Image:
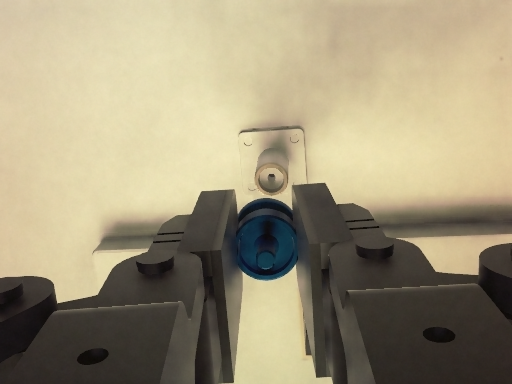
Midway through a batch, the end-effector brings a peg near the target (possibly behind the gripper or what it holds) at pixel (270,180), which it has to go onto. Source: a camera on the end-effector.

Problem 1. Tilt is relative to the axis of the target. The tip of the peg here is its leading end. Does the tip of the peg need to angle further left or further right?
Further right
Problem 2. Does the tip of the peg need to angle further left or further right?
Further right
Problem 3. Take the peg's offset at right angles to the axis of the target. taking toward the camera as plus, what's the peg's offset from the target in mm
-6.9 mm
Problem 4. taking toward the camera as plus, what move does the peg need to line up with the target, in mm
+6.9 mm
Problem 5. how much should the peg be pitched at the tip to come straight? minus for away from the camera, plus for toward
+7°
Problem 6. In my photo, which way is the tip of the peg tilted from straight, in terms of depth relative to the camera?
Away from the camera
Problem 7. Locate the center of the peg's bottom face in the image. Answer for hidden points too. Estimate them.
[266, 227]
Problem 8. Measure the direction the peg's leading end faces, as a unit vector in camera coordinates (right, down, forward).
[0.02, -0.21, 0.98]
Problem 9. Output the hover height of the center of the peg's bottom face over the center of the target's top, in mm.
13.0
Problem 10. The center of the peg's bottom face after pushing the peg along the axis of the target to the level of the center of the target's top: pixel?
[269, 207]
